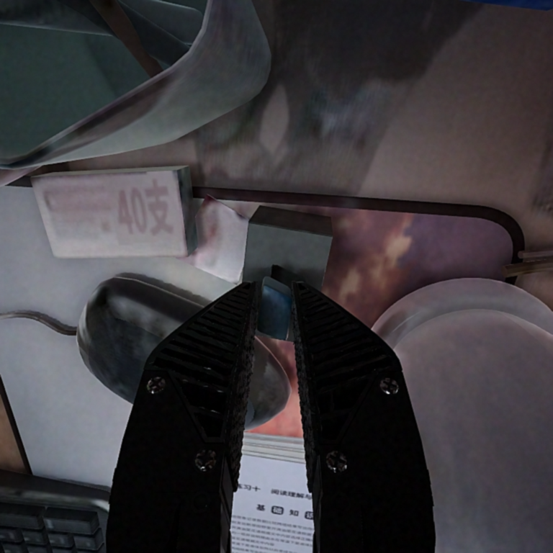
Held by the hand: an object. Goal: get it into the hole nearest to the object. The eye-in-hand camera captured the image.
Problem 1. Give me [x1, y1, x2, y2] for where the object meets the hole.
[240, 220, 360, 340]
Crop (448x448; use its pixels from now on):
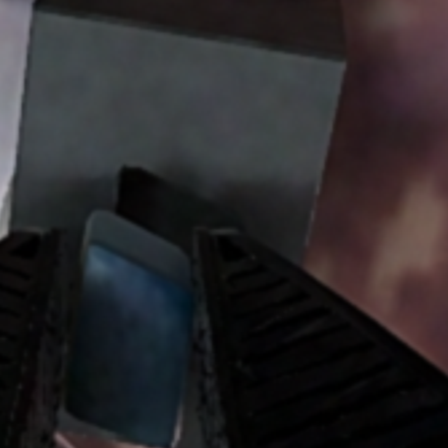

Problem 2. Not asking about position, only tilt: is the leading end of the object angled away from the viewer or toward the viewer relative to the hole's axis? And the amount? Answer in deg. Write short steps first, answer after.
If it were straight, the object would be seen about 29° from end-on
It's seen about 17° from end-on
Its rear end leans 29 - 17 = 12° toward the viewer, so its leading end points away from the viewer
Answer: 12° away

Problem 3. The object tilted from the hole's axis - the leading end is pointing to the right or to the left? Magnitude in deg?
4° left

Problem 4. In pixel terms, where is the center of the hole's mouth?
x=173, y=275

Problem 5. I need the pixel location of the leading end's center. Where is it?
x=132, y=303

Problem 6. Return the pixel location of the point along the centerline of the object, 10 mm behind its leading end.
x=131, y=332

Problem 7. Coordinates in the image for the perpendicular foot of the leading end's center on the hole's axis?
x=167, y=307

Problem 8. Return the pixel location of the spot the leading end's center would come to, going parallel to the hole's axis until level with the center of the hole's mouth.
x=140, y=272
